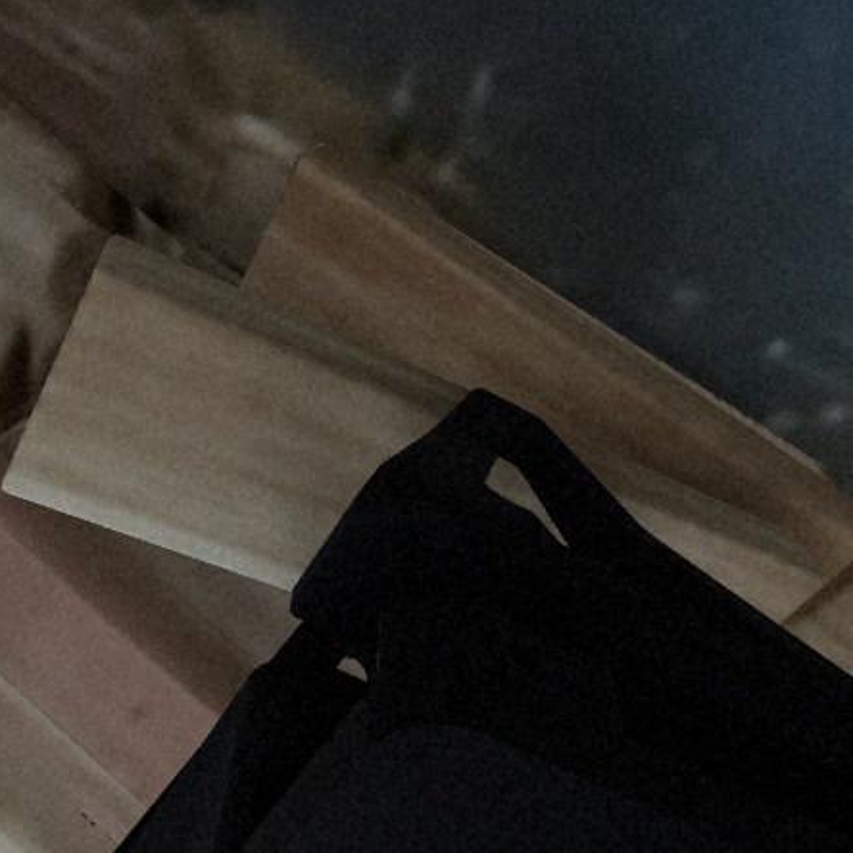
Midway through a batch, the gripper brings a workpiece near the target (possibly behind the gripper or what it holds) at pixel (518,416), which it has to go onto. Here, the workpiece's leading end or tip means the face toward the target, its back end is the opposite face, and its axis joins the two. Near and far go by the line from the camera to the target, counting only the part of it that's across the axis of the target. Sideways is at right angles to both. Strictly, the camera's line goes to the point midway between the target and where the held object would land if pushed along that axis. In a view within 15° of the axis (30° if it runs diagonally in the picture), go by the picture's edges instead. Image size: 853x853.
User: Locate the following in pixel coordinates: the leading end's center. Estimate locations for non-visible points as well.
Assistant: [430, 490]

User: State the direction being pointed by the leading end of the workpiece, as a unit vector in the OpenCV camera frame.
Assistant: [-0.05, -0.52, 0.85]

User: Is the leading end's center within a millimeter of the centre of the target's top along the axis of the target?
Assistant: No

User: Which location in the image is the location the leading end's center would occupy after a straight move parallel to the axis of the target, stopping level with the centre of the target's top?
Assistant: [491, 400]

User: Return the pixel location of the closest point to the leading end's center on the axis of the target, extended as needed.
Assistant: [462, 510]

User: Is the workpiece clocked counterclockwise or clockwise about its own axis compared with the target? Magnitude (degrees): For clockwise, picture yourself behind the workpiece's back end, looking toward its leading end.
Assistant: Clockwise, 2 degrees

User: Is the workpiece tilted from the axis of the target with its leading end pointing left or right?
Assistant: Left

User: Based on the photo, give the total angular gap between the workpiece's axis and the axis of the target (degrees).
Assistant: 27 degrees
